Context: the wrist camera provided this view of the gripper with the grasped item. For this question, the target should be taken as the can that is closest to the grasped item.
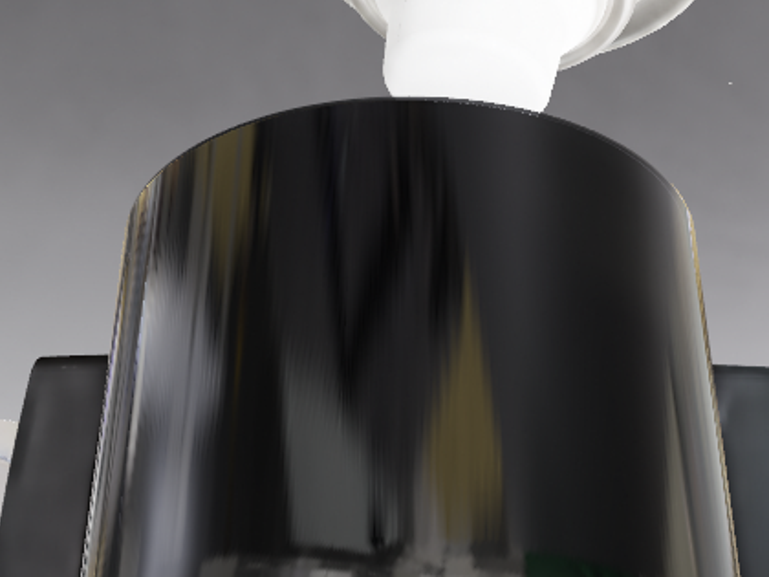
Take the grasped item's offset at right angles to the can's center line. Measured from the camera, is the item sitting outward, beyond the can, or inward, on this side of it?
Outward
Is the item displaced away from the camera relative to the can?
Yes
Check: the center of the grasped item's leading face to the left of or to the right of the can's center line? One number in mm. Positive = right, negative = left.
-2
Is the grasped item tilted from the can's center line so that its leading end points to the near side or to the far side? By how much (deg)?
3° to the far side
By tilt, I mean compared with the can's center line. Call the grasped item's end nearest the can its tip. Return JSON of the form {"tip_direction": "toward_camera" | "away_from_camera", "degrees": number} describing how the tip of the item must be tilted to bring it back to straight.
{"tip_direction": "toward_camera", "degrees": 3}
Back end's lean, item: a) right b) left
a
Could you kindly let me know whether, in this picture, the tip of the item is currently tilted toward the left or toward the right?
The tip is tilted toward the left.
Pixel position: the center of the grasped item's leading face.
[407, 263]
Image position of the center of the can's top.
[464, 90]
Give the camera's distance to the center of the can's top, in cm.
12.8 cm
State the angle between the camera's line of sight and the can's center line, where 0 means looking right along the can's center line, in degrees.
54
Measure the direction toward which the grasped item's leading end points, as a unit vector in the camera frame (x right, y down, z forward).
[0.02, -0.82, 0.58]
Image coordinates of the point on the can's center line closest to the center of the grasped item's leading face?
[430, 265]
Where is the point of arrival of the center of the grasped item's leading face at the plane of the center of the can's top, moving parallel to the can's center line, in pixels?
[443, 89]
